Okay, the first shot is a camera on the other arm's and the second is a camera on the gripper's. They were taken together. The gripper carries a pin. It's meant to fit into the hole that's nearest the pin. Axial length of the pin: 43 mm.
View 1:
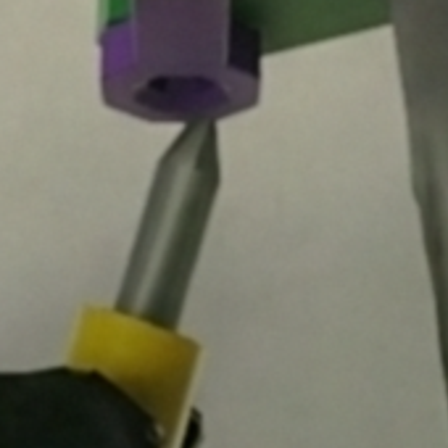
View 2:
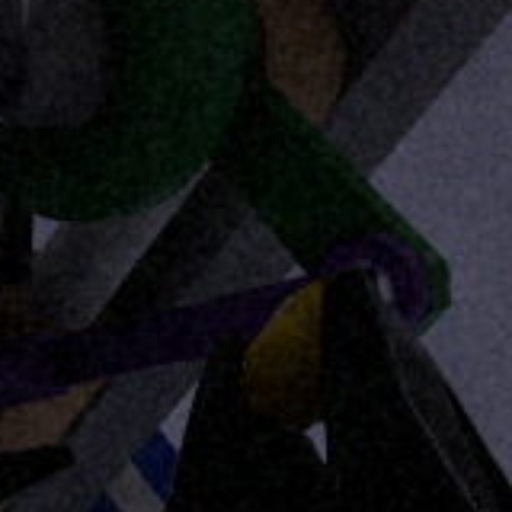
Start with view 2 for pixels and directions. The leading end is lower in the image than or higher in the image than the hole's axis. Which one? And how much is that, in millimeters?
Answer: Higher, 2.8 mm

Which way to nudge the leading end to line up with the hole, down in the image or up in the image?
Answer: Down

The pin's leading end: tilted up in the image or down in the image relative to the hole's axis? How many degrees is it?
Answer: Up, 17°

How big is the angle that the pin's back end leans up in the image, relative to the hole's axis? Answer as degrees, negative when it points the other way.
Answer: -17

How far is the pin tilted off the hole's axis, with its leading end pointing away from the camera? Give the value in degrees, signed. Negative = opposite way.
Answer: 13

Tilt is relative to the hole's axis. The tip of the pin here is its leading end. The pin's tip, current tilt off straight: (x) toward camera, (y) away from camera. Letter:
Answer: y

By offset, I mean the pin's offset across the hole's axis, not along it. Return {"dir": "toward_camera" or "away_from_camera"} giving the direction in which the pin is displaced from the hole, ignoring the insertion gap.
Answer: {"dir": "toward_camera"}

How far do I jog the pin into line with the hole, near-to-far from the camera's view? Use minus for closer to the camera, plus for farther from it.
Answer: +1.0 mm

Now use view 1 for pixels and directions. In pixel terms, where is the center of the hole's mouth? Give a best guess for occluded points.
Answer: (180, 93)

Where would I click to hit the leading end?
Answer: (205, 117)

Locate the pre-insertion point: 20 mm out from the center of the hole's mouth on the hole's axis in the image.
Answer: (180, 280)

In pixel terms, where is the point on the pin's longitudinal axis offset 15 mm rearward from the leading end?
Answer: (164, 256)

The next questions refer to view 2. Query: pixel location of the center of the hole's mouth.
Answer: (363, 292)

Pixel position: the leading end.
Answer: (359, 275)

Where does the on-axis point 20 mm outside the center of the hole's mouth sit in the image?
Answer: (299, 304)

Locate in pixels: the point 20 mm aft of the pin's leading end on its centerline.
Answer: (331, 319)

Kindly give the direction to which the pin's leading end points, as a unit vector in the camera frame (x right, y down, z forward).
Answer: [0.20, -0.23, 0.95]

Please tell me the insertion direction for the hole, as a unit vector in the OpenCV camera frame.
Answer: [0.48, 0.01, 0.88]

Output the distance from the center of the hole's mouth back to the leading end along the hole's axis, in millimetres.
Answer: 2.3 mm

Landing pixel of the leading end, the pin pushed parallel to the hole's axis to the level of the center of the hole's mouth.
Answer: (366, 274)

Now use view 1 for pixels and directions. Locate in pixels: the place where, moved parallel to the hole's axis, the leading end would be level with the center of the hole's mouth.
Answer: (205, 97)

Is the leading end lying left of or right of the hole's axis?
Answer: Right

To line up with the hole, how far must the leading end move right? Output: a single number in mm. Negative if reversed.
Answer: -2.8

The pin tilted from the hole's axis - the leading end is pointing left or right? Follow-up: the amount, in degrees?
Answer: Right, 17°
